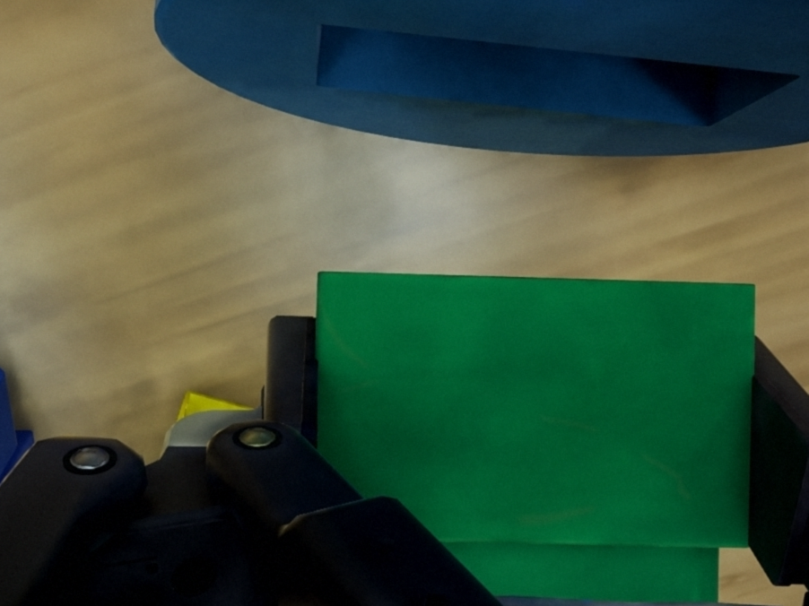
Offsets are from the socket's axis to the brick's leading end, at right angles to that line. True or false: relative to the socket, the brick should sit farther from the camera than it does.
False
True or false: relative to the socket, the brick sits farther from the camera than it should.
True
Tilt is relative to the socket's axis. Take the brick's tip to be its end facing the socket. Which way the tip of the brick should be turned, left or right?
It should be turned to the right.
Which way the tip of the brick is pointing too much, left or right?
It points too much to the left.
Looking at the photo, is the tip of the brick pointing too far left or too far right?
It's pointing too far left.
